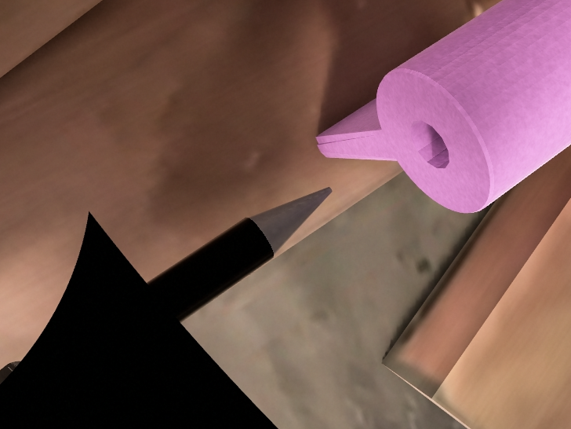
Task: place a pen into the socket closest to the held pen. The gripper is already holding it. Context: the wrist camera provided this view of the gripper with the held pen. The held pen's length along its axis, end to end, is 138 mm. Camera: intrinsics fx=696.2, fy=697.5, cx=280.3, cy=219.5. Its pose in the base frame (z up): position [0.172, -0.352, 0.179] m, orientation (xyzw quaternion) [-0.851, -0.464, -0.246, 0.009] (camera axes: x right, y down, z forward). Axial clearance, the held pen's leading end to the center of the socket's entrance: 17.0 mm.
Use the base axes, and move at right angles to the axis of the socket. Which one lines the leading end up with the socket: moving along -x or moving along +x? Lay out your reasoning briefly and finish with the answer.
Move down in the image ≈ 3.0 mm, along [0.90, -0.04, 0.43]
Move farther from the camera ≈ -3.6 mm, along [0.43, -0.02, -0.90]
x: 3.0 × 0.9 + -3.6 × 0.43 = 1.2 mm
So: +x

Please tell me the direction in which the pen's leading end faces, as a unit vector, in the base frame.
[0.03, 1.00, 0.01]

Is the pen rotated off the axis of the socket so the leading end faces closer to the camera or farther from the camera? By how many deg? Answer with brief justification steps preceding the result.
If it were straight, the pen would be seen about 70° from end-on
It's seen about 71° from end-on
Its rear end leans 71 - 70 = 1° farther from the camera, so its leading end points closer to the camera
So: 1 degree closer

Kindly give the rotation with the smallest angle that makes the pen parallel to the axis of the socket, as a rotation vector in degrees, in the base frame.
[-1, 0, 0]

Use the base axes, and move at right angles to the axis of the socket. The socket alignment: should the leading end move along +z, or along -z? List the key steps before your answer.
Move down in the image ≈ 3.0 mm, along [0.90, -0.04, 0.43]
Move farther from the camera ≈ -3.6 mm, along [0.43, -0.02, -0.90]
z: 3.0 × 0.43 + -3.6 × -0.9 = 4.5 mm
So: +z

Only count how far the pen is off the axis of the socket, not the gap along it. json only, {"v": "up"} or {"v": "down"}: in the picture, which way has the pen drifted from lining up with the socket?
{"v": "up"}

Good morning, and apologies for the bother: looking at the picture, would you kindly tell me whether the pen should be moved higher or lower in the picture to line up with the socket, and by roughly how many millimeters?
Lower, by 3.0 mm

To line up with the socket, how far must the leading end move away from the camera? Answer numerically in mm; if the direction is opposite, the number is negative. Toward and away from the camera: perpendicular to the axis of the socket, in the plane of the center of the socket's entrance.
-3.6
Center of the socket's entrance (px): (429, 144)
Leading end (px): (330, 189)
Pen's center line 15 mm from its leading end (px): (254, 240)
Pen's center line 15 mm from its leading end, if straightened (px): (254, 240)
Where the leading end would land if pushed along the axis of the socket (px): (410, 135)
